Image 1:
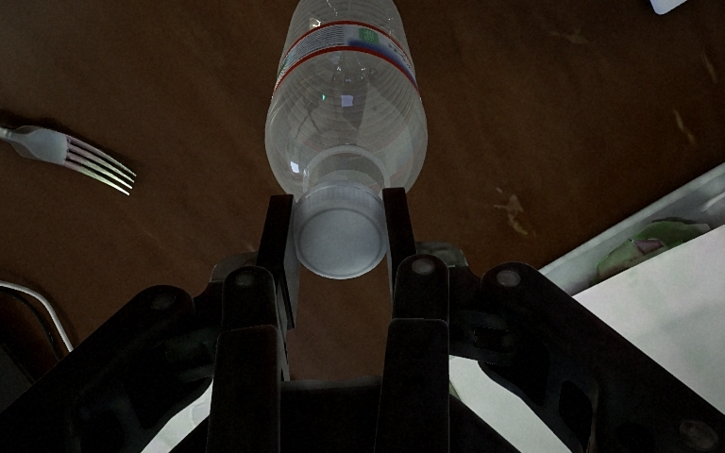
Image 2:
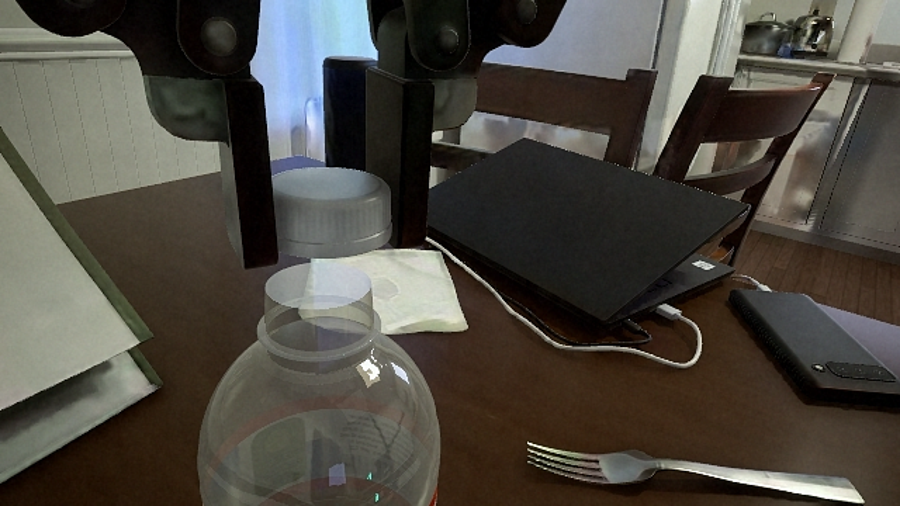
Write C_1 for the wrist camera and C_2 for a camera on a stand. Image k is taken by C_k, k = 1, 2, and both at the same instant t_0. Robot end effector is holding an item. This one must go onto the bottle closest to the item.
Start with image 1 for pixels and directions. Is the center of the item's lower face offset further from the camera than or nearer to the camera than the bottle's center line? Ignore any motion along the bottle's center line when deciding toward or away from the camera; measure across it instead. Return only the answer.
Nearer

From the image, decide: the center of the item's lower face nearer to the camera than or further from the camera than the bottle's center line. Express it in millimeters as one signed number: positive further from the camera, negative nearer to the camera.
-2.0
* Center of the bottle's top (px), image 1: (346, 202)
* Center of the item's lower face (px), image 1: (340, 220)
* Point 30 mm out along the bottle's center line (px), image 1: (346, 259)
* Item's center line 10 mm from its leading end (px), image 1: (340, 239)
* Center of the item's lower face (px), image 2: (327, 233)
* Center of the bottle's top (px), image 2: (319, 283)
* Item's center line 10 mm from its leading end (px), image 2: (326, 190)
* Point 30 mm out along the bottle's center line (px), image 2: (315, 159)
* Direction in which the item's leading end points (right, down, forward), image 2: [-0.07, 0.91, 0.40]
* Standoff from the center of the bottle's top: 13.6 mm
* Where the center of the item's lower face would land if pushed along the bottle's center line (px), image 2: (328, 286)
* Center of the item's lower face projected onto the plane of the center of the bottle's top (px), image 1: (341, 197)
